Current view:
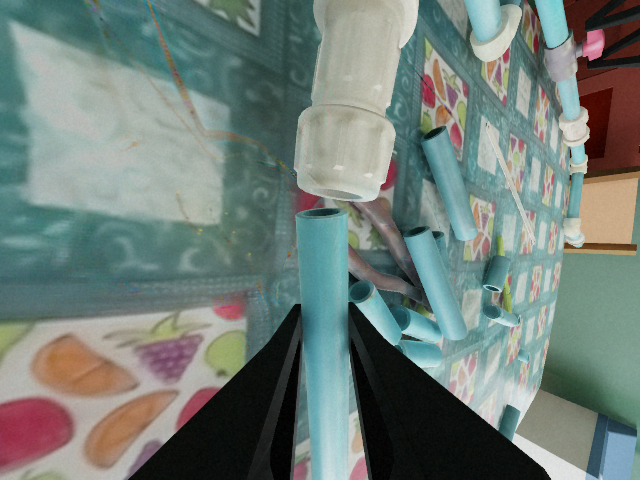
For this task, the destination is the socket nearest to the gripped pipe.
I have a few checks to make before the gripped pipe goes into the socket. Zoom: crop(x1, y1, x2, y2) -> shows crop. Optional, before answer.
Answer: crop(130, 100, 410, 380)
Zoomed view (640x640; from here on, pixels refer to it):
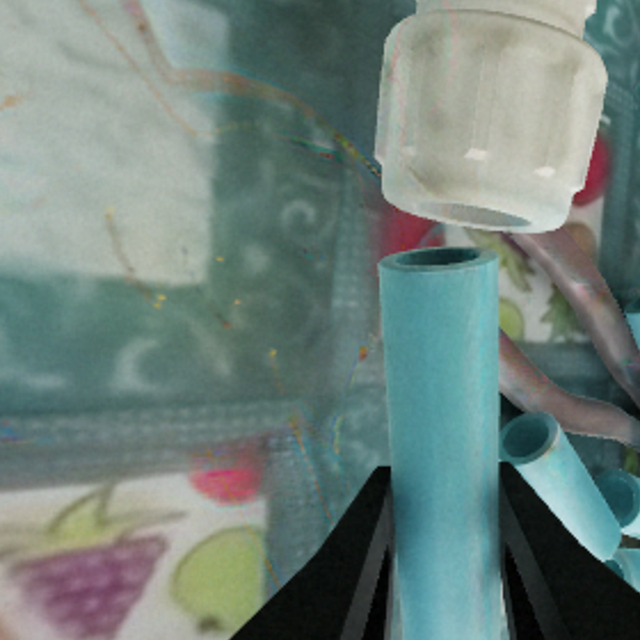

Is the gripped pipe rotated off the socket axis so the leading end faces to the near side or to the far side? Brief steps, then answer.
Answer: If it were straight, the gripped pipe would be seen about 86° from end-on
It's seen about 99° from end-on
Its tail end leans 99 - 86 = 13° to the far side, so its leading end points to the near side
Answer: Near side

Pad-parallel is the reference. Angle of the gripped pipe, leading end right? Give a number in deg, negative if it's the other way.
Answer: 0

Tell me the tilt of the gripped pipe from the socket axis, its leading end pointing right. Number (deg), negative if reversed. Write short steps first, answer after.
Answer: Leading end at (438, 253)
50 mm back along its center line: (445, 501)
If it were straight, that would be at (393, 530)
The difference has a component of 48.2 px right
At about 5.26 px/mm, that's 48.2 / 5.26 = 9.2 mm
Its tail end leans asin(9.2 / 50) = 11° that way, so its leading end points left
Answer: -11
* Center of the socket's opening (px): (472, 216)
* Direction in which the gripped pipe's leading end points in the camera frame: [-0.03, -0.96, -0.28]
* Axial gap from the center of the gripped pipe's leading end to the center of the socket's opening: 8.6 mm
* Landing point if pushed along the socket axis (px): (446, 203)
